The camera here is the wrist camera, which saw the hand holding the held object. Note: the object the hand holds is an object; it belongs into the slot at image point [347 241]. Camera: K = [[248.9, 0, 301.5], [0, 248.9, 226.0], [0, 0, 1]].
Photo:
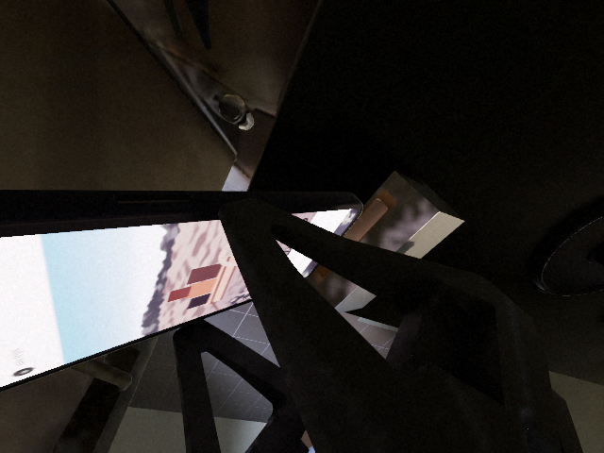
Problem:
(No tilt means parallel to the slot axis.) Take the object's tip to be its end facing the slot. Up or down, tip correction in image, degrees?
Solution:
Down 11°
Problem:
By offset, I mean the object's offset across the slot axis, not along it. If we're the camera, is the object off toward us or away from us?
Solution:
toward us
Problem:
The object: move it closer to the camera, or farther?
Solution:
Farther
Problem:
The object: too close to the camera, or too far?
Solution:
Too close
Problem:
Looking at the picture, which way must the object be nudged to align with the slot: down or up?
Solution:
Up
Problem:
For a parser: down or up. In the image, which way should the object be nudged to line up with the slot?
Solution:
up
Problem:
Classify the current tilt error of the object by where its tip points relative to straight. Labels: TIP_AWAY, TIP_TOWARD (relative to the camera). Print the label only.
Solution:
TIP_AWAY
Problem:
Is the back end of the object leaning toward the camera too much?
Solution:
Yes
